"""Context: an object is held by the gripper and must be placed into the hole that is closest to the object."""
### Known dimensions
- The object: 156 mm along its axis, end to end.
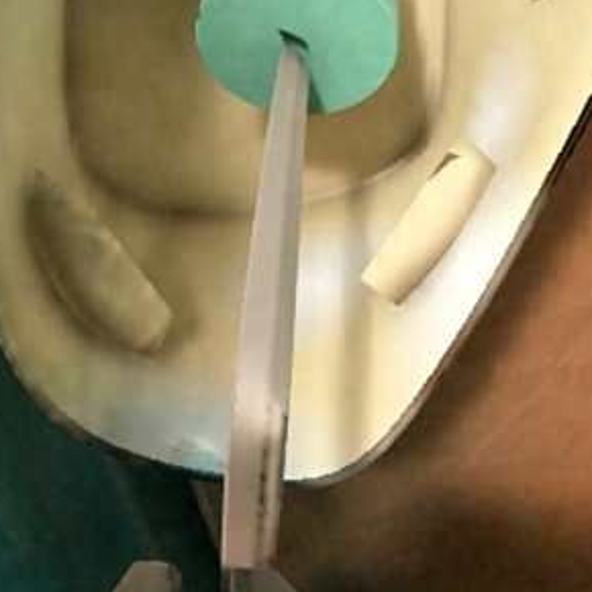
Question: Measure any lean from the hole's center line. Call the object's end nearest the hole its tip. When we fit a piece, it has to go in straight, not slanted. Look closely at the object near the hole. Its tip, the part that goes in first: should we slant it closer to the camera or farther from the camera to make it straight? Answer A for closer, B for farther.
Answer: A

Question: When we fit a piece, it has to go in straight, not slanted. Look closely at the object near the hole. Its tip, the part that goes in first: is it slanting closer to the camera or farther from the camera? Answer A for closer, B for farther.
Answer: B

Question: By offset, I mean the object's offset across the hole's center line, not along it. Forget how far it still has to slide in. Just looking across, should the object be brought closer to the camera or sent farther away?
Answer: closer

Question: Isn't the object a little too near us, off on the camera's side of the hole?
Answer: No
